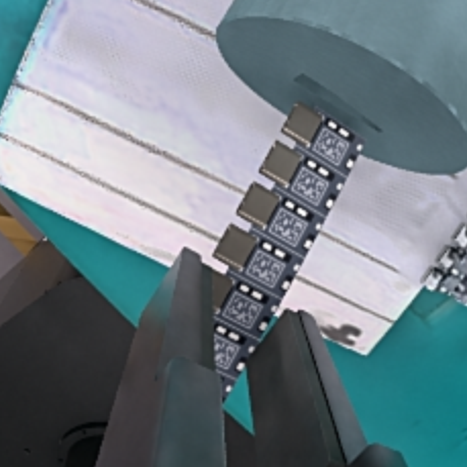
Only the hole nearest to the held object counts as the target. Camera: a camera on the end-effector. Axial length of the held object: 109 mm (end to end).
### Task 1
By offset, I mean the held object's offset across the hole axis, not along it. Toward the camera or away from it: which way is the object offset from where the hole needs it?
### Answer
Away

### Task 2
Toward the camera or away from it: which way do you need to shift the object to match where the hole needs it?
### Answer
Toward

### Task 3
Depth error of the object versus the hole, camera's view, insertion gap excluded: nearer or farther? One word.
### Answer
farther
